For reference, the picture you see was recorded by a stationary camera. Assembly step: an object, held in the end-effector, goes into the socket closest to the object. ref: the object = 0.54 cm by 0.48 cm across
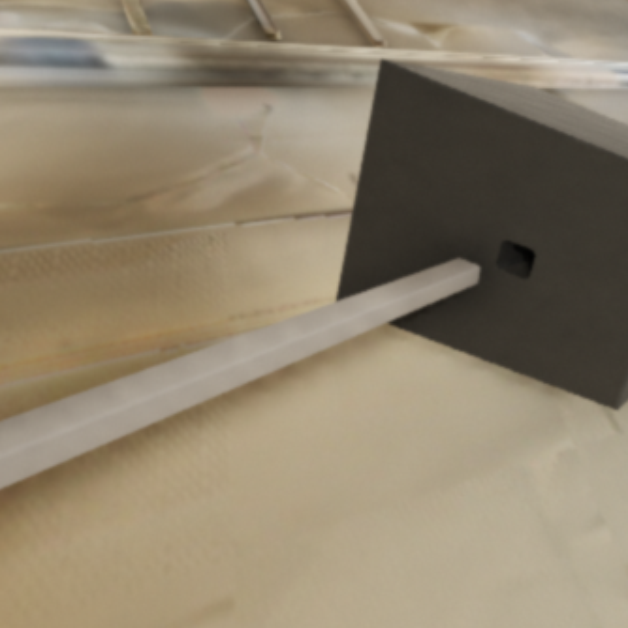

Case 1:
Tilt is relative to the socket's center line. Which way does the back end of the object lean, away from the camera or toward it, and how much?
Away from the camera, 3 degrees.

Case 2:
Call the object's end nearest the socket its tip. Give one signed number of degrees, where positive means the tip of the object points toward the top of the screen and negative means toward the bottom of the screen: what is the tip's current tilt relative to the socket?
4

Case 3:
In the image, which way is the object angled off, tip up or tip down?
Tip up

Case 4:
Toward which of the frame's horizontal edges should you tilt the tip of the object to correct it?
Toward the bottom edge

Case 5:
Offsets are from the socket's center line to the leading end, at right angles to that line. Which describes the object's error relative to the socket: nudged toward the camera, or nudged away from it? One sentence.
It's nudged away from the camera.

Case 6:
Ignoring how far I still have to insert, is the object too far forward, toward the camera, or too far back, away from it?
It's too far back.

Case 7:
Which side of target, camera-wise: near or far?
Far.
